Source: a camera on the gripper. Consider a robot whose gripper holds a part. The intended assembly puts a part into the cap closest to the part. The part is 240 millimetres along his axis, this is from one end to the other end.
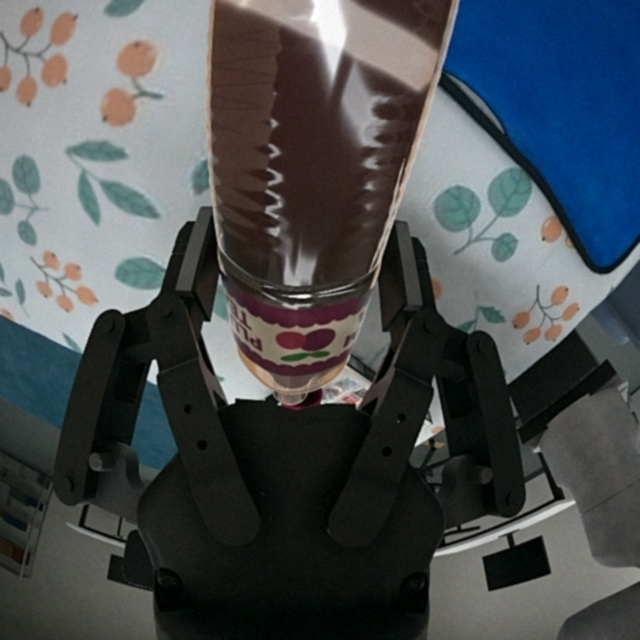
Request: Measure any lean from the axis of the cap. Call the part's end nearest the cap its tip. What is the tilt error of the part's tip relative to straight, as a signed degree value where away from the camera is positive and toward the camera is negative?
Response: +12°
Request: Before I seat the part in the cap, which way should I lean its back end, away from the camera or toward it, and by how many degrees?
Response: Away from the camera, by 12 degrees.
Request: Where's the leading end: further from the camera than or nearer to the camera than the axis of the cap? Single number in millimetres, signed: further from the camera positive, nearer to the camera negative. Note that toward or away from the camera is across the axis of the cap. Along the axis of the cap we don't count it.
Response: -5.0
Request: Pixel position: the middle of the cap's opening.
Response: (302, 391)
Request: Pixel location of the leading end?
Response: (290, 388)
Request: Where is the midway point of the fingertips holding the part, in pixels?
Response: (302, 229)
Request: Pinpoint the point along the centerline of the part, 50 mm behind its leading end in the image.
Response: (292, 350)
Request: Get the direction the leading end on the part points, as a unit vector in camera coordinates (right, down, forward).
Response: [-0.11, 0.61, 0.78]
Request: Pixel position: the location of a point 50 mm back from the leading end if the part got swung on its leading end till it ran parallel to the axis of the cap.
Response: (294, 336)
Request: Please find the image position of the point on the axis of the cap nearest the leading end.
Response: (303, 384)
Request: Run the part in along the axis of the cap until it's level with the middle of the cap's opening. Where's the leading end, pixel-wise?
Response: (289, 396)
